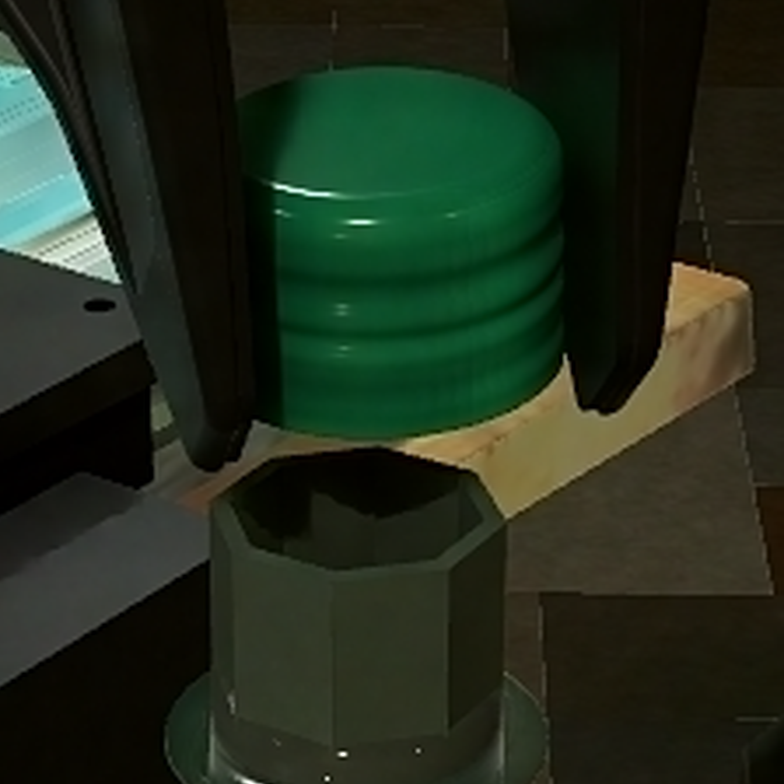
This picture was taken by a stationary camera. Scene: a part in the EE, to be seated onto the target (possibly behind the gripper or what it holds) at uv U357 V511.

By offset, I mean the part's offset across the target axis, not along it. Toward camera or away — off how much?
10.9 mm away from the camera.
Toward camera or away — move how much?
10.9 mm toward the camera.
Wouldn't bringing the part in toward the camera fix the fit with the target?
Yes
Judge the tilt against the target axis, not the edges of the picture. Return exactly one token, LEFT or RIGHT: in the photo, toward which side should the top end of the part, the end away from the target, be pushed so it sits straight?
RIGHT
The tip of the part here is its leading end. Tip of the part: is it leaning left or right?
Right.
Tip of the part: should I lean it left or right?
Left.
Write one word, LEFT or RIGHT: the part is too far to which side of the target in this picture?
RIGHT
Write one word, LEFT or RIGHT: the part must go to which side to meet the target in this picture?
LEFT
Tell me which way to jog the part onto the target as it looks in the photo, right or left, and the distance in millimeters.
Left, 1.5 millimeters
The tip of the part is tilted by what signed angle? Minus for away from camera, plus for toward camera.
-3°
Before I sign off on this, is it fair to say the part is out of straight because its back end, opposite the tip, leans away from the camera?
No
